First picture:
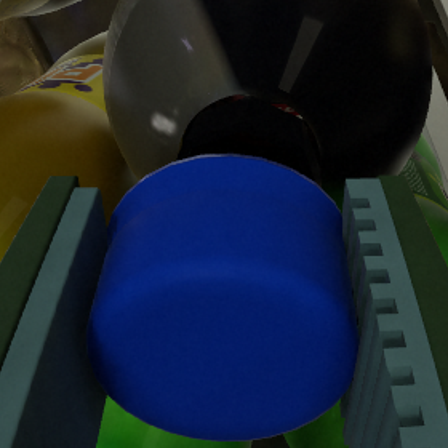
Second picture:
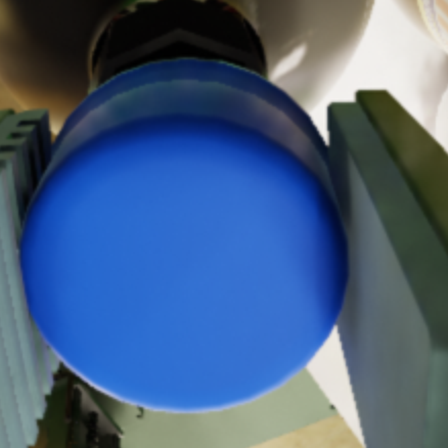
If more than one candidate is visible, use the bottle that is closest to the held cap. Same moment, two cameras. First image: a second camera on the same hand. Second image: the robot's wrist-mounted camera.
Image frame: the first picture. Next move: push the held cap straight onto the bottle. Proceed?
No. Swing the held cap's back end 5.7 degrees to the left and 9.0 degrees nearer to the camera, pivoting on its leading end. Then guide it straight on.
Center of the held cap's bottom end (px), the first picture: [227, 260]
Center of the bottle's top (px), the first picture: [241, 199]
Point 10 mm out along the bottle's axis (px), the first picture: [235, 228]
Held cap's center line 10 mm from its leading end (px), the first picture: [224, 316]
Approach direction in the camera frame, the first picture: [0.10, -0.36, 0.93]
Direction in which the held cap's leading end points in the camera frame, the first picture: [0.03, -0.52, 0.85]
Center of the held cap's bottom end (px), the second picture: [189, 203]
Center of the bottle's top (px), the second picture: [182, 123]
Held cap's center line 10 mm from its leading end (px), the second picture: [185, 243]
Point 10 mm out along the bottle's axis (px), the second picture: [185, 161]
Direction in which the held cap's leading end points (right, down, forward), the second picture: [-0.02, -0.33, 0.94]
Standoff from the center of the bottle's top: 19.1 mm
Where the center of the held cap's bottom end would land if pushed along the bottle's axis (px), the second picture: [182, 124]
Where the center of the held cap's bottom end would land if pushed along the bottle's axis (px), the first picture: [240, 198]

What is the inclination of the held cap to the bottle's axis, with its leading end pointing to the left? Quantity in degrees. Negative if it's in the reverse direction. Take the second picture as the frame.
-3.9

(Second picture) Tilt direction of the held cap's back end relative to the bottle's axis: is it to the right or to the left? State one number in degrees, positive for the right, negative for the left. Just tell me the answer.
-3.9
